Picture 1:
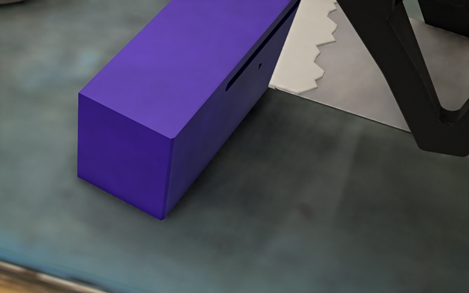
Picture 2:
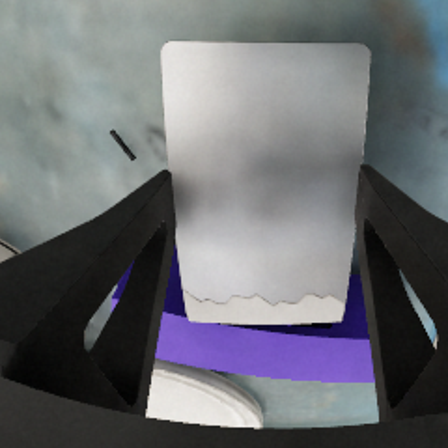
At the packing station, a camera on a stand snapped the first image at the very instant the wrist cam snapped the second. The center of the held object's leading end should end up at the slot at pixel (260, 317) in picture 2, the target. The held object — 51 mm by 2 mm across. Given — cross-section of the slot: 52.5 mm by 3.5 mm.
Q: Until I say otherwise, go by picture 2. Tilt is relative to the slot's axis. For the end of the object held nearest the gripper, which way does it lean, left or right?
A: left

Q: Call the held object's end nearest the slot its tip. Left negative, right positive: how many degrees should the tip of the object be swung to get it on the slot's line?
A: -13°

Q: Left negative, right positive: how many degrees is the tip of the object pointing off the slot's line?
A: 13°

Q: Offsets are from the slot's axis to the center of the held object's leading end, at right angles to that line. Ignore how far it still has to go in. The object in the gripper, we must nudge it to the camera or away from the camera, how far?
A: Away from the camera, 7.7 mm.

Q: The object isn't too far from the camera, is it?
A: No, it isn't.

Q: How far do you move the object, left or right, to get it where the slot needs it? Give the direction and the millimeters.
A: 2.2 mm left

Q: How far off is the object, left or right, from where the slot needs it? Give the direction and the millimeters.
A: 2.2 mm right
